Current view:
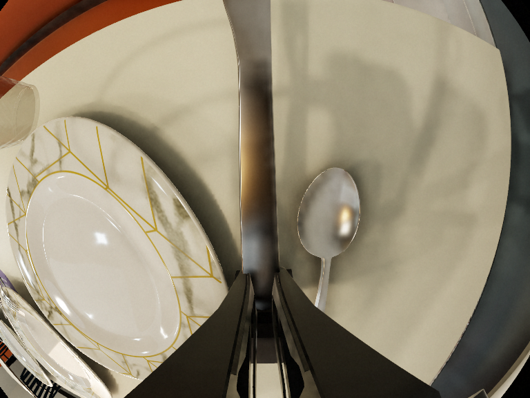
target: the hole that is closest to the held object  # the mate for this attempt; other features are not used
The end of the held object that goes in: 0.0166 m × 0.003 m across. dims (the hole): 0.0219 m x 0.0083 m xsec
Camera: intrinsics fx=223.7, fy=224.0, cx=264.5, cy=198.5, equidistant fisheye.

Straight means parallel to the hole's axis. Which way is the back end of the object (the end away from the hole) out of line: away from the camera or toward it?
Toward it

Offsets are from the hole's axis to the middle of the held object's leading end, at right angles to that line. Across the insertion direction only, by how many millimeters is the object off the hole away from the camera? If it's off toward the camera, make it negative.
+3.9 mm

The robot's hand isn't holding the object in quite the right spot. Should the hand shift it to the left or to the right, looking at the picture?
It should shift it to the right.
